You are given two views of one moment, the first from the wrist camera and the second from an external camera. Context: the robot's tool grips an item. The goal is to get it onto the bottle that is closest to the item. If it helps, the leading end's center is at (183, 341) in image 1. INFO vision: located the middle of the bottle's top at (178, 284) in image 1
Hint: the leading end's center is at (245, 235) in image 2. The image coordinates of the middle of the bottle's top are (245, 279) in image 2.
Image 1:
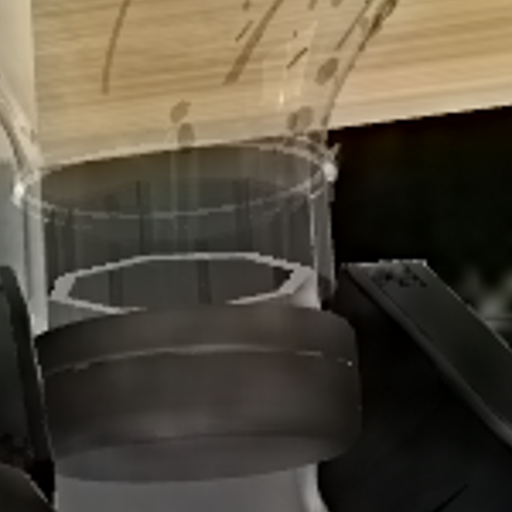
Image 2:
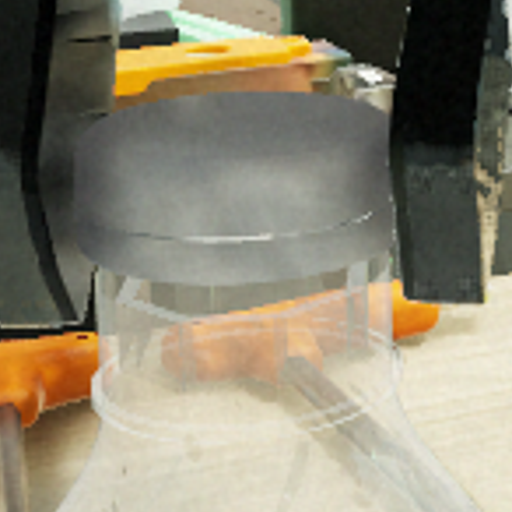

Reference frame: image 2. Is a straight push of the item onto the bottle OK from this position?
Yes. It's lined up and straight, so slide it straight on.
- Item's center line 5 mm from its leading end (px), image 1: (188, 403)
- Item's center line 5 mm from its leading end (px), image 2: (243, 176)
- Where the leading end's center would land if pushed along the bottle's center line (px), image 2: (247, 285)
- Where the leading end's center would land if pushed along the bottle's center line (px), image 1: (179, 289)
